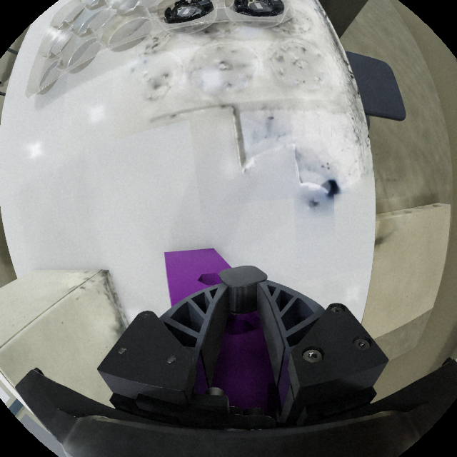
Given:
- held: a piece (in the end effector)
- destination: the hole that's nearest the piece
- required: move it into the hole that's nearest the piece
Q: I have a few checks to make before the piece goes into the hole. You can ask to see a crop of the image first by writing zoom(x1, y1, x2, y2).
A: zoom(200, 250, 310, 360)
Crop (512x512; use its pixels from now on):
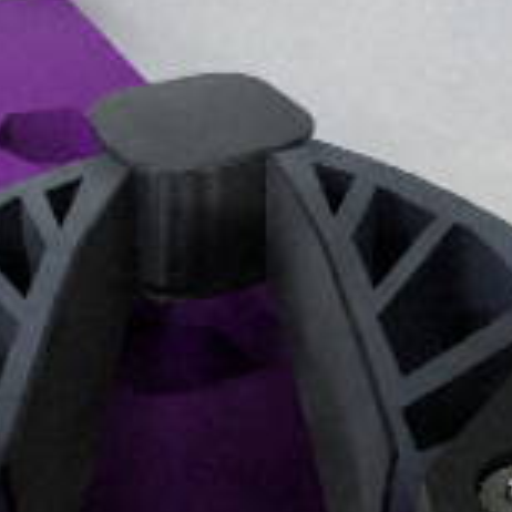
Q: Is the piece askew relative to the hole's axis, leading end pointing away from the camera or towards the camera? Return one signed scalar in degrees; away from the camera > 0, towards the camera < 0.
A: -1
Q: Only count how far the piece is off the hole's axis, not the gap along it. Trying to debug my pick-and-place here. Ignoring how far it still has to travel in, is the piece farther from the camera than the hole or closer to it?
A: Farther
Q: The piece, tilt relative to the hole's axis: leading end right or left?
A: right
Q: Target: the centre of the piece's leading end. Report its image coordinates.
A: (202, 247)
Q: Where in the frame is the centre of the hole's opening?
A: (177, 324)
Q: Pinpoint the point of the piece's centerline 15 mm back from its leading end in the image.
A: (199, 154)
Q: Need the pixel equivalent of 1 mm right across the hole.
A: 6.9
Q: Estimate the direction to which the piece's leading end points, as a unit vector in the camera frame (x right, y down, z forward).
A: [0.06, 0.98, 0.19]
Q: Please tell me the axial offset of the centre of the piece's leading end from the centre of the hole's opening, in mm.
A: 12.2
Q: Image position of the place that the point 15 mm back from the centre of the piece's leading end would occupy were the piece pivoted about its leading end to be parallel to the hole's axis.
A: (207, 155)
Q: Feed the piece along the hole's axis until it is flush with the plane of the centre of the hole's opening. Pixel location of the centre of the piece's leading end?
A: (198, 314)
